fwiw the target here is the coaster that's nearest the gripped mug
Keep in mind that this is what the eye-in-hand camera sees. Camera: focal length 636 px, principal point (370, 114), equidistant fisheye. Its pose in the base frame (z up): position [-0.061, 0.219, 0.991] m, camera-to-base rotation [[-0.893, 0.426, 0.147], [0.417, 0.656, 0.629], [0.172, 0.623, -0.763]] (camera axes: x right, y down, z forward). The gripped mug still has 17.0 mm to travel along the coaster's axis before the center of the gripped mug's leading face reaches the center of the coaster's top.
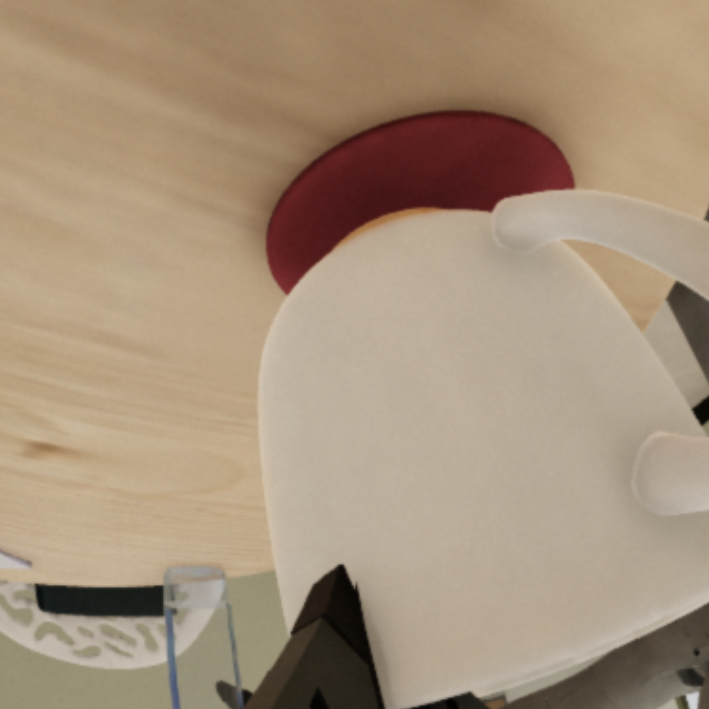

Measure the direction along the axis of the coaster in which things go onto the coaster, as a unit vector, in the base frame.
[0.00, 0.00, -1.00]

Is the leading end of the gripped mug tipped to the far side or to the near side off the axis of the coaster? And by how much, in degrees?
4 degrees to the far side

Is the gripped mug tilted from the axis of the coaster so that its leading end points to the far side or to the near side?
far side

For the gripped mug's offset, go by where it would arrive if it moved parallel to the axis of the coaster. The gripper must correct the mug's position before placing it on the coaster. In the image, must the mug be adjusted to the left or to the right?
To the right

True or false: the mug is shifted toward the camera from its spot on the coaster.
True

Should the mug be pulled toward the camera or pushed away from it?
pushed

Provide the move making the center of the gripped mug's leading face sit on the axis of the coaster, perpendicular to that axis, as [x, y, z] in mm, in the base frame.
[-5.7, 13.4, 0.0]
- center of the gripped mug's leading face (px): (404, 273)
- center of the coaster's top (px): (427, 241)
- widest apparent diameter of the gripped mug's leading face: 180 px
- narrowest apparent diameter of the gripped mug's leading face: 113 px
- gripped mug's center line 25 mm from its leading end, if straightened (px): (426, 353)
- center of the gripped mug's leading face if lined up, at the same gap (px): (441, 287)
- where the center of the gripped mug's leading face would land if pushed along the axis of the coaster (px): (392, 225)
